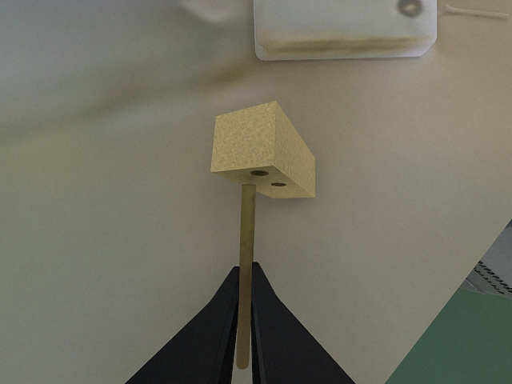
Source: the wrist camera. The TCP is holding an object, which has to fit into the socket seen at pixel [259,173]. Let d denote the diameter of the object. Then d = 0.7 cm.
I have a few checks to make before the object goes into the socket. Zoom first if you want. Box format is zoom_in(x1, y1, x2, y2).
zoom_in(200, 140, 320, 260)
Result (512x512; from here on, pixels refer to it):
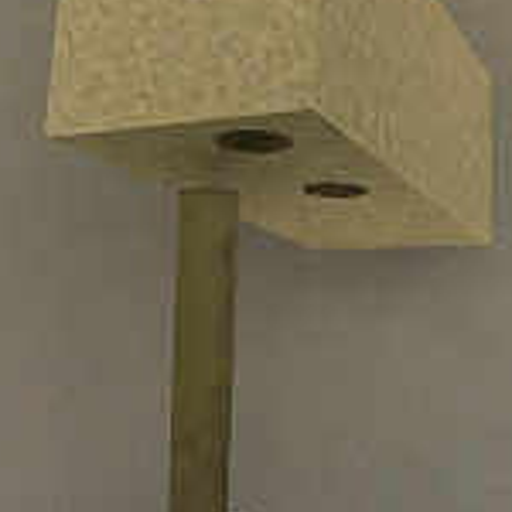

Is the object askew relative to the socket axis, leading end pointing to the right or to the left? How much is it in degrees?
Left, 1°

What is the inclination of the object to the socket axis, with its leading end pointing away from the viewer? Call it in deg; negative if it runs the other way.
-19

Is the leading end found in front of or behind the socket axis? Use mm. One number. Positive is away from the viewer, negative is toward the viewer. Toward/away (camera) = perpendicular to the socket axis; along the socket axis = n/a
8.7

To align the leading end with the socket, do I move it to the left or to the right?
Right

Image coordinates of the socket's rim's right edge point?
(293, 144)

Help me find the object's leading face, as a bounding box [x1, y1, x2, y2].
[177, 187, 241, 194]

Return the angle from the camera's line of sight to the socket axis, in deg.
74°

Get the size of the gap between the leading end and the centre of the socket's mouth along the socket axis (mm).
3.4 mm

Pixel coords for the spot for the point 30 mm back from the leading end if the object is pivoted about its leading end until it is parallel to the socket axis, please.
(191, 470)

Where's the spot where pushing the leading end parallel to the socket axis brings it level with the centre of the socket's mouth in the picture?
(211, 161)

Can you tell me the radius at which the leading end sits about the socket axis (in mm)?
9.7 mm
